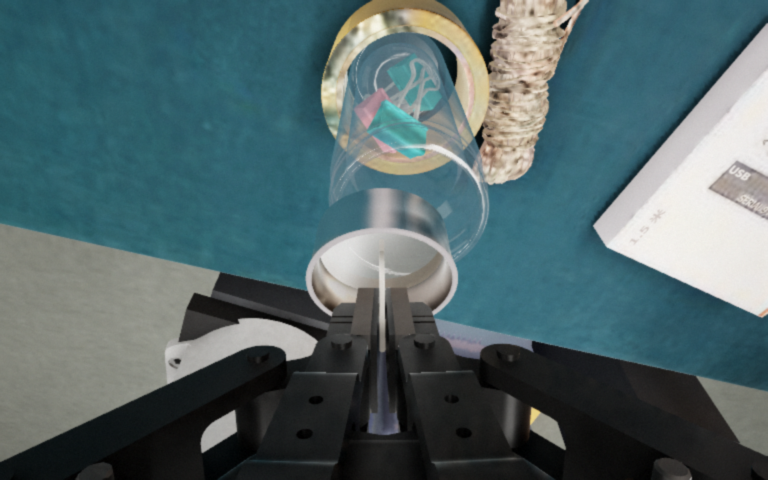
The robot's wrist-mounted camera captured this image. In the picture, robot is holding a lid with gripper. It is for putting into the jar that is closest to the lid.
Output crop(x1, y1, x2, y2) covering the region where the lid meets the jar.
crop(210, 50, 590, 430)
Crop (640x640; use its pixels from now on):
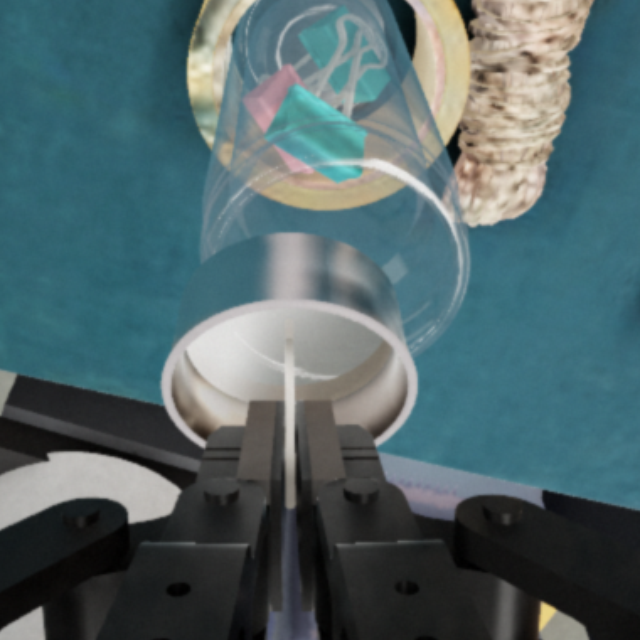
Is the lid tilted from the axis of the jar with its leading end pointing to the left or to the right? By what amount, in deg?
0°
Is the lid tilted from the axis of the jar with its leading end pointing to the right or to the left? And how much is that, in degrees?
0°
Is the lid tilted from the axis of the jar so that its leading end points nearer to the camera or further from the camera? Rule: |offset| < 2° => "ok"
nearer
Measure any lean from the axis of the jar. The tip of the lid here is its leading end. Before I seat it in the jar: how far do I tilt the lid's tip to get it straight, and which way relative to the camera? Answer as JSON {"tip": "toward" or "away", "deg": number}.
{"tip": "away", "deg": 10}
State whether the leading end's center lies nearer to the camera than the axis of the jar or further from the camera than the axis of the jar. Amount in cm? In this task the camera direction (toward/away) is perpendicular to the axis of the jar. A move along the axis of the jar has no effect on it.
further, 0.2 cm
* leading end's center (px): [289, 318]
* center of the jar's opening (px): [335, 278]
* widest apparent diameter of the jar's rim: 239 px
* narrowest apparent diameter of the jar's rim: 203 px
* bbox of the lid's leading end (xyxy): [179, 232, 398, 389]
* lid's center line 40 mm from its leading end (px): [290, 471]
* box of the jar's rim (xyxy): [216, 167, 454, 372]
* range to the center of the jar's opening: 18.7 cm
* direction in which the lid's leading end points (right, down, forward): [-0.01, -0.70, 0.72]
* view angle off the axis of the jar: 32°
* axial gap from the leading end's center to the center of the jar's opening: 1.3 cm
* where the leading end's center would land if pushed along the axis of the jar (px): [289, 287]
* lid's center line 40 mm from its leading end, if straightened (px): [288, 446]
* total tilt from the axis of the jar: 10°
